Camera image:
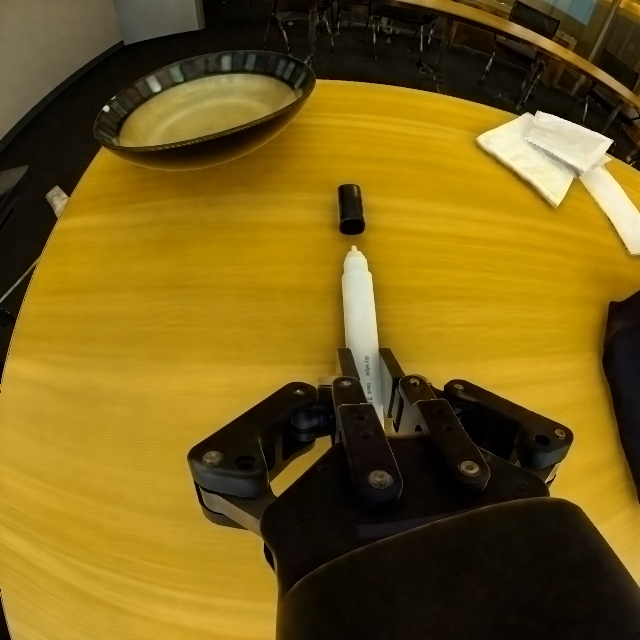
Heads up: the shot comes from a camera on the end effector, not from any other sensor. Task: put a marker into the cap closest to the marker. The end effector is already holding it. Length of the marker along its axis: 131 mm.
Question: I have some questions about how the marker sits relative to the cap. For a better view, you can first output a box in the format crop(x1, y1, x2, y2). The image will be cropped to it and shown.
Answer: crop(310, 190, 420, 300)
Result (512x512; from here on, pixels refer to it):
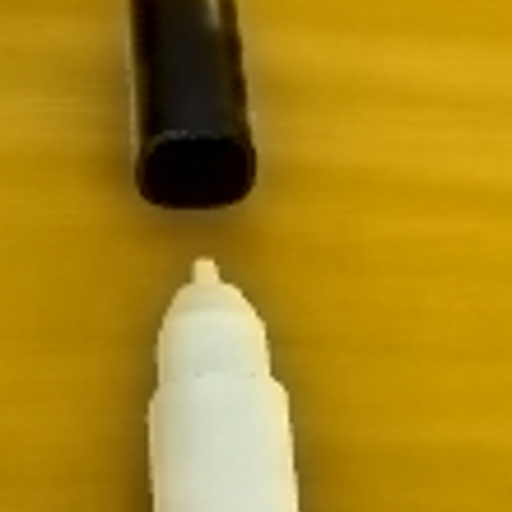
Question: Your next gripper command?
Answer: It's lined up and straight, so slide it straight in.
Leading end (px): (203, 262)
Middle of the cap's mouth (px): (196, 171)
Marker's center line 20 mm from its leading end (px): (214, 378)
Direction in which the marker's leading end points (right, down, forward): [-0.02, -0.90, 0.43]
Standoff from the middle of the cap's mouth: 15.6 mm
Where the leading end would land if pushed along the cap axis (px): (195, 178)
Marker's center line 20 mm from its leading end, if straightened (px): (212, 380)
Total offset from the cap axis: 1.5 mm
